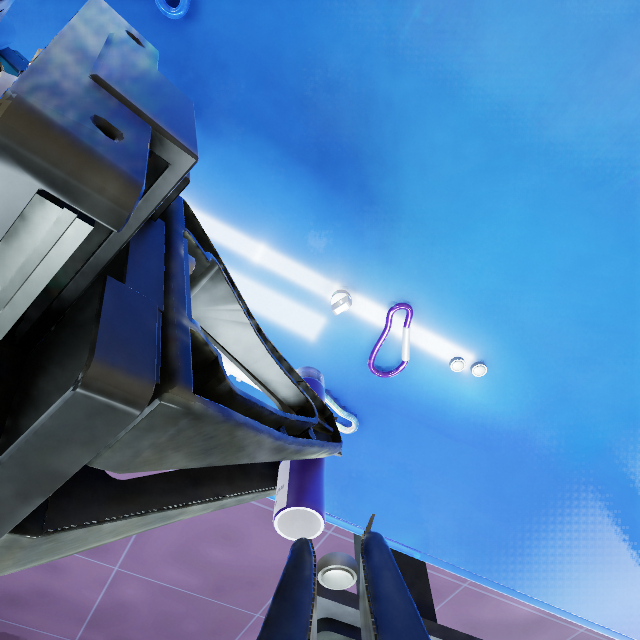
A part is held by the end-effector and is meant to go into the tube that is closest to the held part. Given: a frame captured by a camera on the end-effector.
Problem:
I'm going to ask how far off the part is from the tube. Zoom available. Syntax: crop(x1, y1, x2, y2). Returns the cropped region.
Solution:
crop(250, 440, 430, 620)
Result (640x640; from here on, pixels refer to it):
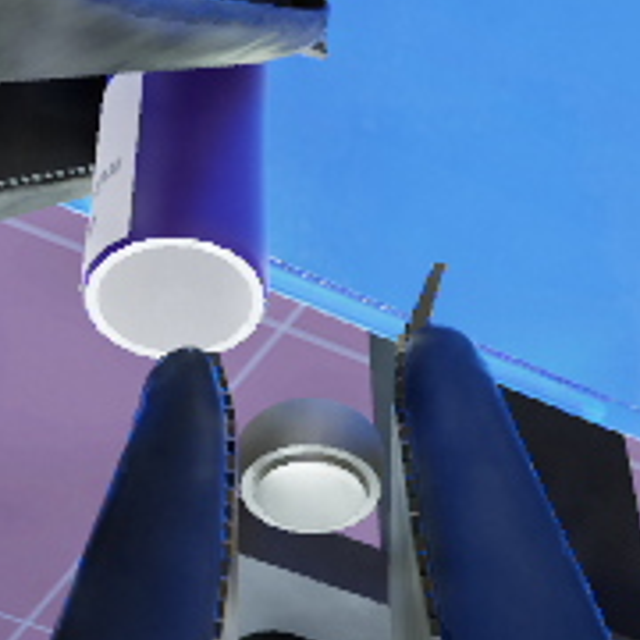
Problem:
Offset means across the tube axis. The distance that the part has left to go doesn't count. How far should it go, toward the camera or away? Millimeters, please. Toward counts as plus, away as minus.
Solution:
-3.7 mm
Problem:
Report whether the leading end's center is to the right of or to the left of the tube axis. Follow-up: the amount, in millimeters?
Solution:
8.9 mm right
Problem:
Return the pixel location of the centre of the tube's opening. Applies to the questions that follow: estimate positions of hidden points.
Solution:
(175, 298)
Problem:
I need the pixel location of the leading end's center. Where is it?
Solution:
(309, 442)
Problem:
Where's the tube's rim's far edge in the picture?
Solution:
(174, 350)
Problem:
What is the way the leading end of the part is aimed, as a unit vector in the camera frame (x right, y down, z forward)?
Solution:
[0.02, -0.46, 0.89]
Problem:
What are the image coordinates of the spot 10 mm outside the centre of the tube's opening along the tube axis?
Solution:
(165, 436)
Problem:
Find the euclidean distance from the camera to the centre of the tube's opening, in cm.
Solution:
12.1 cm
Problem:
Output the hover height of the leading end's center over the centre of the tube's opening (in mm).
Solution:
12.5
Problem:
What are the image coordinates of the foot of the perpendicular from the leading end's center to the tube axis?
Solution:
(162, 474)
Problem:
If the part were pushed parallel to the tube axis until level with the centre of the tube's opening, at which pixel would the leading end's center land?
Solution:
(307, 266)
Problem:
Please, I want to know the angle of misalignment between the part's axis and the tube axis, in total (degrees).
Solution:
1
